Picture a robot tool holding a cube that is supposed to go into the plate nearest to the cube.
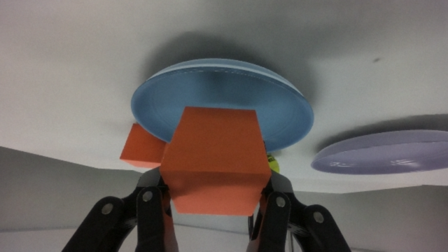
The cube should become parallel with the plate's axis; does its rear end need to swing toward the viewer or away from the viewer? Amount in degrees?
away, 22 deg
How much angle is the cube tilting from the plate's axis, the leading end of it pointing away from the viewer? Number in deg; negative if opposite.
22
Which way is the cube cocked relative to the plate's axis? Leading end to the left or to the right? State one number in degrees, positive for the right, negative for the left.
-2
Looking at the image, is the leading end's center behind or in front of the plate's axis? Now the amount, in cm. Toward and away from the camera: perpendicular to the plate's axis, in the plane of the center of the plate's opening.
Can't tell exactly from this view: probably between 3.70 cm in front and 2.40 cm in front. I'd look again from closer, or from another side.
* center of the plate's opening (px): (221, 132)
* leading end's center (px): (219, 134)
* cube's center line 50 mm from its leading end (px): (216, 182)
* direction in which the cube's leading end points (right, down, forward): [0.02, -0.65, 0.76]
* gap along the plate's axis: 1.72 cm
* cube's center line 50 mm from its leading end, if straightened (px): (213, 189)
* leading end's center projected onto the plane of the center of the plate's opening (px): (221, 118)
